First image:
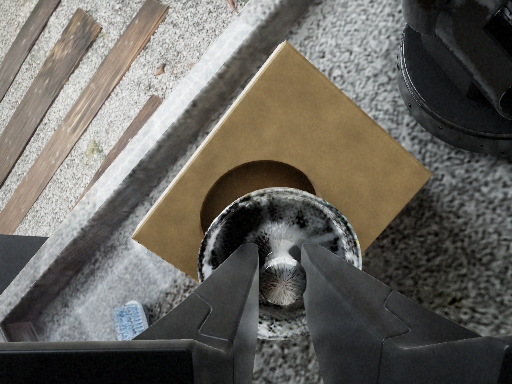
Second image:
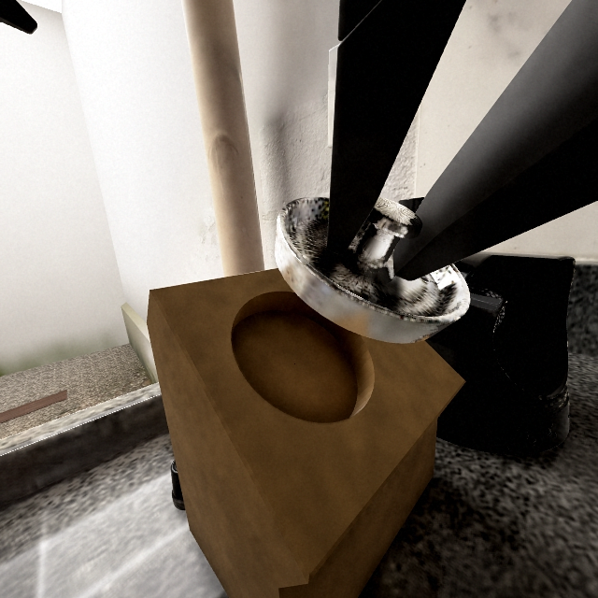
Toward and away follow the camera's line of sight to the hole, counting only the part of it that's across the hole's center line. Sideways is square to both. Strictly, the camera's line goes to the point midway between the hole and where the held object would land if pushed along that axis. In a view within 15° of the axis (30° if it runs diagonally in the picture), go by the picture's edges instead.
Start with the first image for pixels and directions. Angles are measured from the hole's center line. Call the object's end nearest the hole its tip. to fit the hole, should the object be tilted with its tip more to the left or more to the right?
left

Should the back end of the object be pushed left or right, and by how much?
Right, 5°
